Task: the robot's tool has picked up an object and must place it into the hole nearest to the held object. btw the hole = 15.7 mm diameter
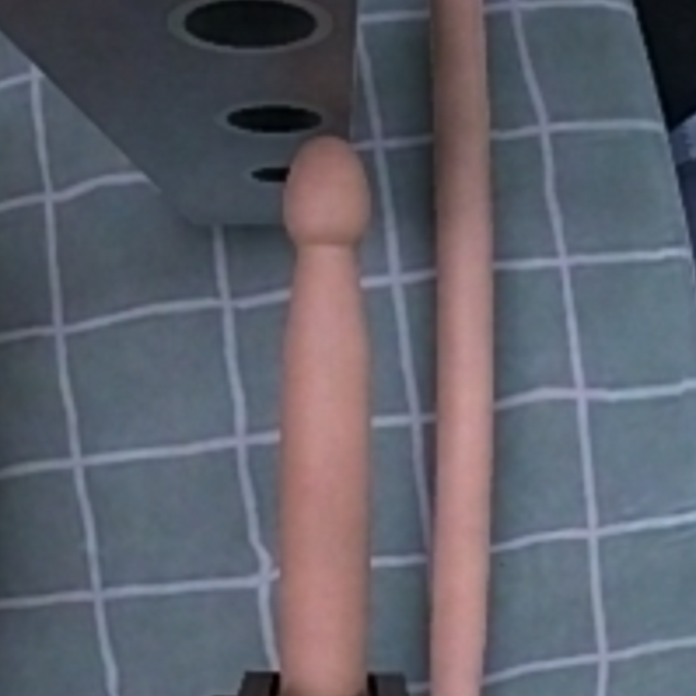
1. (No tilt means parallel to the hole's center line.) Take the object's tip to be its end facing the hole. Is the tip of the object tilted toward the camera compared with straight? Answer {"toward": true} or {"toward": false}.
{"toward": true}

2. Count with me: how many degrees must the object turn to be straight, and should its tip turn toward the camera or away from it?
2 degrees, away from the camera.

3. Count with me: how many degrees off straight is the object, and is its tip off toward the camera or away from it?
2 degrees, toward the camera.

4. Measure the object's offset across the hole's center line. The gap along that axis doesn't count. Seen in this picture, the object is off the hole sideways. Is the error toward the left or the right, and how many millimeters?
Toward the right, 8.5 mm

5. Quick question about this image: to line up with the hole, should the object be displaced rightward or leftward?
It should be displaced leftward.
